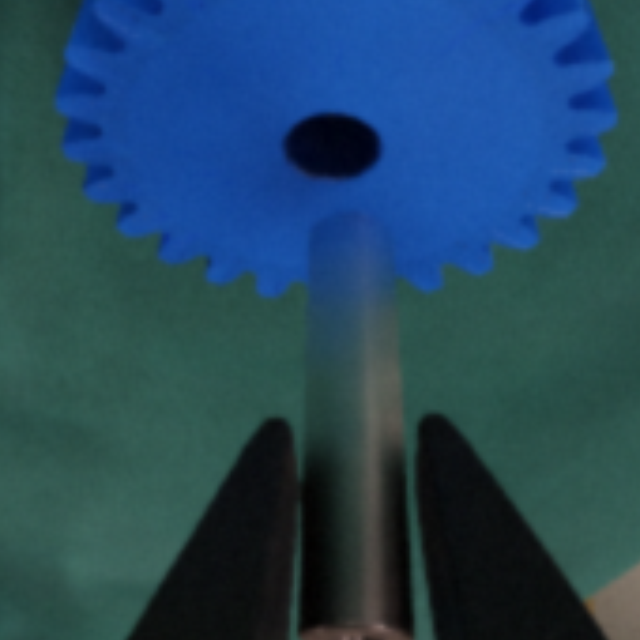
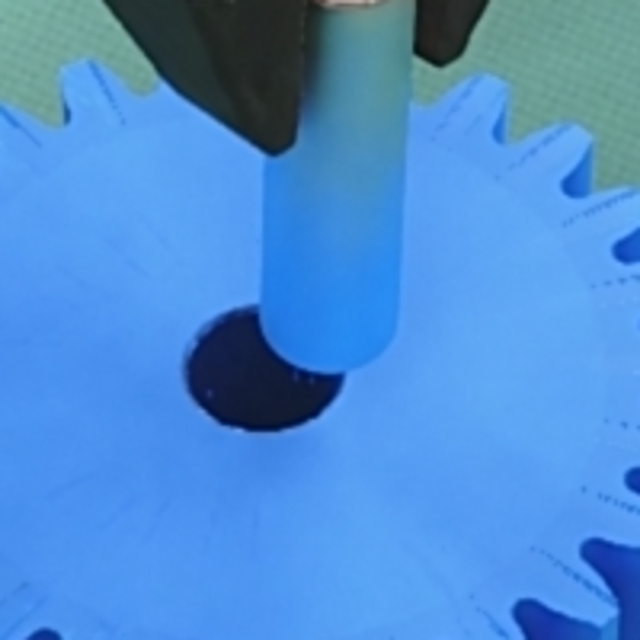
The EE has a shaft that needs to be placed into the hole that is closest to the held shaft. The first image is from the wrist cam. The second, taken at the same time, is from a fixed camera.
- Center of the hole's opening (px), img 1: (331, 149)
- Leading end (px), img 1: (350, 235)
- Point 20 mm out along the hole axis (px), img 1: (332, 261)
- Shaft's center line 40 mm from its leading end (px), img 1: (354, 537)
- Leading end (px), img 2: (329, 320)
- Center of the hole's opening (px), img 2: (263, 368)
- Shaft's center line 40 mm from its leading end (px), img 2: (340, 29)
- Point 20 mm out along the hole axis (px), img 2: (261, 222)
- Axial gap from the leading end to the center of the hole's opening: 11 mm
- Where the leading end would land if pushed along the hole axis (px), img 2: (329, 398)
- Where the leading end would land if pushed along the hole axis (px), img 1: (349, 177)

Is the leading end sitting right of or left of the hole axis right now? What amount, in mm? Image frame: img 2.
Right, 6 mm

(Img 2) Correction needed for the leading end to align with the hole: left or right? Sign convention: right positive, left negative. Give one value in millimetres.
-6

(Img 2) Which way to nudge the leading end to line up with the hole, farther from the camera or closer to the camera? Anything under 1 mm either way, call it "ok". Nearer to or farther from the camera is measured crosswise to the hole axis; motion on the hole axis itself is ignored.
Farther

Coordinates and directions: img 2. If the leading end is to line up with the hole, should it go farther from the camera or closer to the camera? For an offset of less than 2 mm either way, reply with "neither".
Farther

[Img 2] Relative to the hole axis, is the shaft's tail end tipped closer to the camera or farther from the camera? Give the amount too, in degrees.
Closer, 3°

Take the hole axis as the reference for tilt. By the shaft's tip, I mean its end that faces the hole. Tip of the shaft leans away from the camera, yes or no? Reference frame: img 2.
Yes

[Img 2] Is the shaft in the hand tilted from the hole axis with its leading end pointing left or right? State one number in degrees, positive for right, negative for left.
-1

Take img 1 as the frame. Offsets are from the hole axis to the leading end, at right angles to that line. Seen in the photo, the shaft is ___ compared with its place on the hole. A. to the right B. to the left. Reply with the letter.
A

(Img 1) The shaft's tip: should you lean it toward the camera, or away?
away

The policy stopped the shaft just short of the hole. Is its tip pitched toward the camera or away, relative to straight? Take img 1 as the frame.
Its tip is pitched toward the camera.

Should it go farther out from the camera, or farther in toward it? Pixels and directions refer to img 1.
Farther in toward the camera, 6 mm.

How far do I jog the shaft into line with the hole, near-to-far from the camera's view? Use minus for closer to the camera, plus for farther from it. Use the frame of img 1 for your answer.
-6 mm
